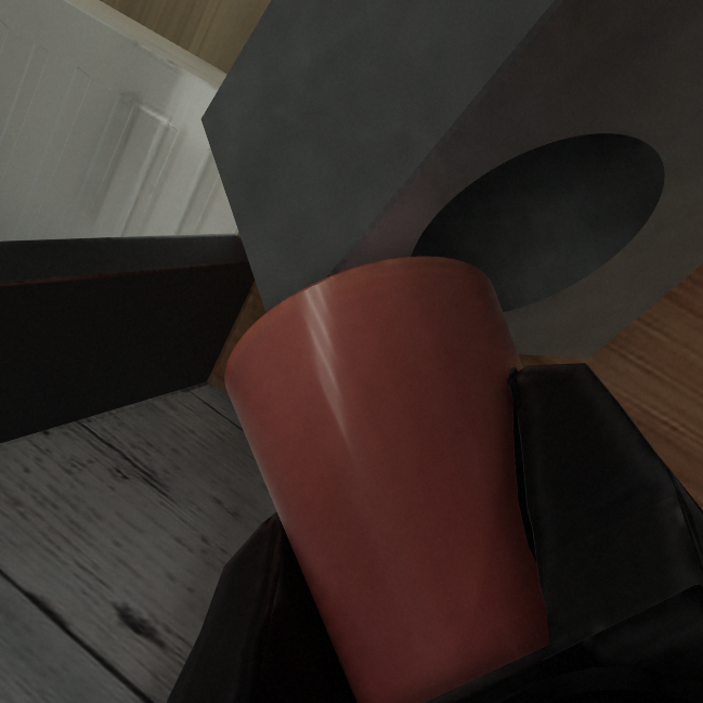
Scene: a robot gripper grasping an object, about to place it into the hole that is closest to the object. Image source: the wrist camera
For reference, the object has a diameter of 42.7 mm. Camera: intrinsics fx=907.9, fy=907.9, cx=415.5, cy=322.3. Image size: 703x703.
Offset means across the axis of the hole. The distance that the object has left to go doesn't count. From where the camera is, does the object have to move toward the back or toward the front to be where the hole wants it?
back

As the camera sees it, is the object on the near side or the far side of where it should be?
the near side

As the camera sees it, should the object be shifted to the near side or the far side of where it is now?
the far side

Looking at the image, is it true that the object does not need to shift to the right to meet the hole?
No
